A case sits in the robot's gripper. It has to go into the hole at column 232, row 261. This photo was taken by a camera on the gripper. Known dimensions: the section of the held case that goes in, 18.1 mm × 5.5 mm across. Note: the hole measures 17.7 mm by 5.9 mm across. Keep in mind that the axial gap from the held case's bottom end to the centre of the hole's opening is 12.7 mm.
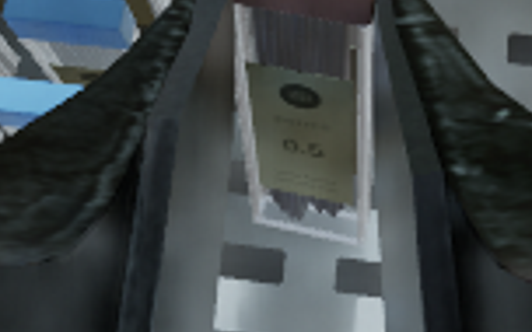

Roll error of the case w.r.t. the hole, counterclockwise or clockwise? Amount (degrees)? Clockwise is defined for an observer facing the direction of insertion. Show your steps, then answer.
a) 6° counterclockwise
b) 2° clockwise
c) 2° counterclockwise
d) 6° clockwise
Across its bottom, its midline runs from (256, 208) to (367, 233)
Matched to the hole, that would run from (255, 214) to (368, 227)
So it's rolled about 6° clockwise
Final answer: d
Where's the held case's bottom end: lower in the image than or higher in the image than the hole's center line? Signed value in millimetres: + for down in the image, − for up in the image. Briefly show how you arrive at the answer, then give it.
Bottom at (311, 220), hole at (232, 261)
Gap along the axis ≈ 12.7 mm
Pushed straight in, it lands at (313, 233)
Its miss has a component of 26.3 px up in the image
Scale that way ≈ 6.11 px/mm
Offset = 26.3 / 6.11 = 4.3 mm
Final answer: -4.3
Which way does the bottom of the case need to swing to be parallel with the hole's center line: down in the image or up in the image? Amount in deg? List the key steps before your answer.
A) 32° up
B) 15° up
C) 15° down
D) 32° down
Bottom at (311, 220)
50 mm back along its center line: (302, 54)
If it were straight, that would be at (301, 151)
The difference has a component of 100.2 px up in the image
At about 7.81 px/mm, that's 100.2 / 7.81 = 12.8 mm
Its rear end leans asin(12.8 / 50) = 15° that way, so its bottom points down in the image
Final answer: B
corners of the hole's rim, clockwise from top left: (182, 236), (286, 249), (282, 286), (177, 272)
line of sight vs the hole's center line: 9°
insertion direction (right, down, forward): [0.08, 0.41, 0.91]
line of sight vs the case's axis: 24°
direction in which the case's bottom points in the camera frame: [0.07, 0.63, 0.78]
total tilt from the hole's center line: 15°
